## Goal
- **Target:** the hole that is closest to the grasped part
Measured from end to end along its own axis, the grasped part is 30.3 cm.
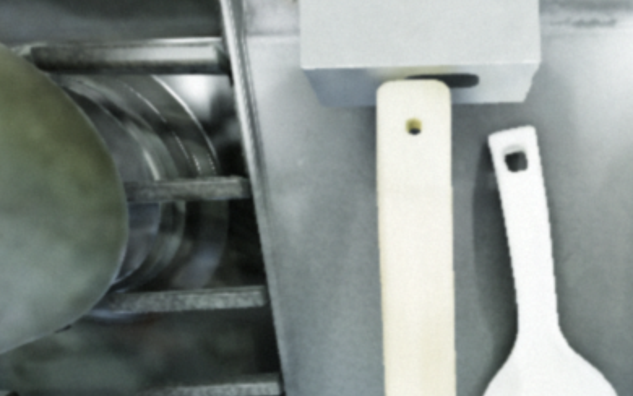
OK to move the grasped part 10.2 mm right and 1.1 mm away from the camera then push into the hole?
No. Tilt the grasped part's rear end 5 degrees away from the camera, pivoting on its leading end. Then make that move, and slide it straight in.
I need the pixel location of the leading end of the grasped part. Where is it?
(413, 85)
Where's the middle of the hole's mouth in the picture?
(441, 81)
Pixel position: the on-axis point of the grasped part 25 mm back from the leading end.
(415, 151)
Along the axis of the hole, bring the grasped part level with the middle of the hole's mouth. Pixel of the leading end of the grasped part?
(412, 80)
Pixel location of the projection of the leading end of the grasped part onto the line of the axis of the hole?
(441, 86)
